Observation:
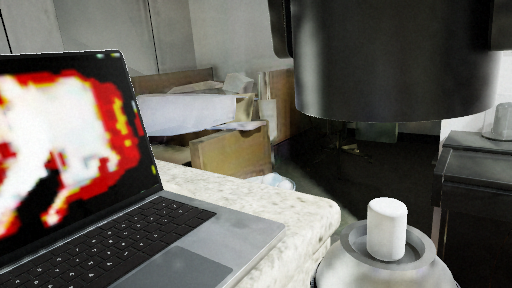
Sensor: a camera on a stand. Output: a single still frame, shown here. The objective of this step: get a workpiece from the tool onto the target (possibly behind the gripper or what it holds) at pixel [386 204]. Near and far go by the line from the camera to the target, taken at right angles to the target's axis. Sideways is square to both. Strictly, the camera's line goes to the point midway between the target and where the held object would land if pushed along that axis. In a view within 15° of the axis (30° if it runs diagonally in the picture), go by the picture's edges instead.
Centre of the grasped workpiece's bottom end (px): [385, 101]
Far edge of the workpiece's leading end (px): [386, 87]
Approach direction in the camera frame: [0.08, 0.96, 0.28]
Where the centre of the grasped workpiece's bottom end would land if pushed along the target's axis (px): [381, 208]
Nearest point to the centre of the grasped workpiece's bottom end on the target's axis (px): [391, 99]
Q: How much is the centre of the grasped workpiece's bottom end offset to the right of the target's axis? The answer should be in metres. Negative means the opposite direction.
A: -0.0017
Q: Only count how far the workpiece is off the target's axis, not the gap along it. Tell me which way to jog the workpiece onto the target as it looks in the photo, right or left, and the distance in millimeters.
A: Right, 1.7 millimeters
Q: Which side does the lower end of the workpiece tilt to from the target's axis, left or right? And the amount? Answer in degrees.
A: 0°
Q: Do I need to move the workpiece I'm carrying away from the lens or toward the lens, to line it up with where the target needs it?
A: I need to move it away from the lens.
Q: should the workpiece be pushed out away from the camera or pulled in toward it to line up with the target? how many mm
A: pushed out away from the camera, 3.4 mm
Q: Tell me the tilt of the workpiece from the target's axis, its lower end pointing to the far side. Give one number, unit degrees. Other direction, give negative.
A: 1
